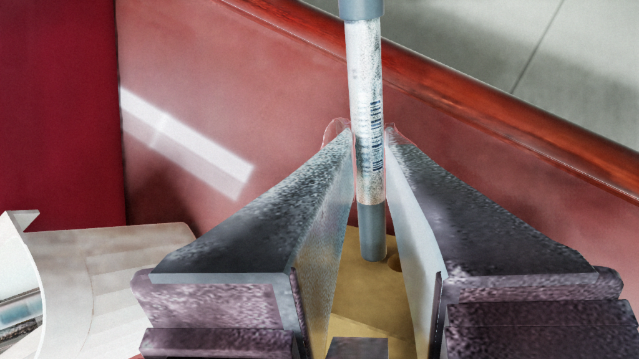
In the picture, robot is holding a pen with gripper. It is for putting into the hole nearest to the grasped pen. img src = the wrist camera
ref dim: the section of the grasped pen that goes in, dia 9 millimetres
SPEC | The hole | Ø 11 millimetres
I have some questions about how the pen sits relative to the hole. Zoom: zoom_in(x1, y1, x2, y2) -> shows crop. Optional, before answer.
zoom_in(290, 150, 460, 320)
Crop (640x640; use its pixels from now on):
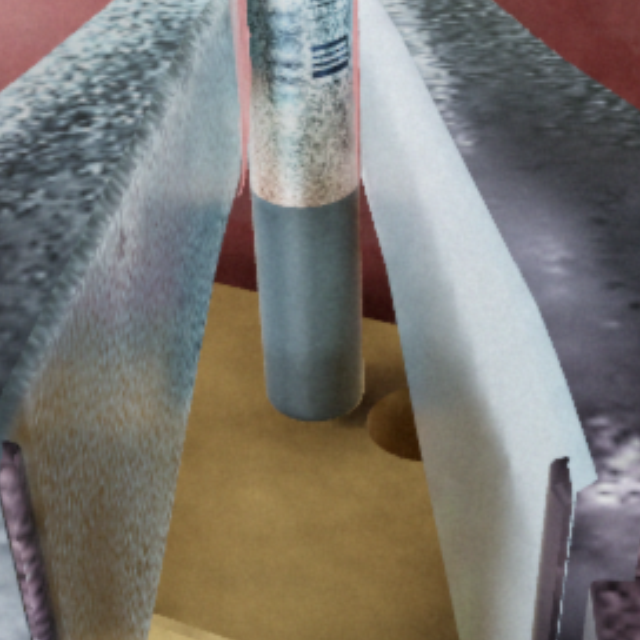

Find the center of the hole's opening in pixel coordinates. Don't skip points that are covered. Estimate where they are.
(429, 422)

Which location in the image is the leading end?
(315, 396)

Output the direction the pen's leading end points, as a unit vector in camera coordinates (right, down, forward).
[0.09, 0.88, 0.47]

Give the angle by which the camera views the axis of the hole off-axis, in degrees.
53 deg

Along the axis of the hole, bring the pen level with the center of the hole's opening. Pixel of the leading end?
(316, 416)

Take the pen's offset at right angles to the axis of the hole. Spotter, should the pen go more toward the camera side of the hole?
Yes

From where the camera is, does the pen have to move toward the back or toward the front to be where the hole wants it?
front

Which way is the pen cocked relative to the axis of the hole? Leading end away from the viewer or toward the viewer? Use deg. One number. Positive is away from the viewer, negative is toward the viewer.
0

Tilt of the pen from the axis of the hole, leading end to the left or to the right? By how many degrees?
Left, 1 deg

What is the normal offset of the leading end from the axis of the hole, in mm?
10.0 mm
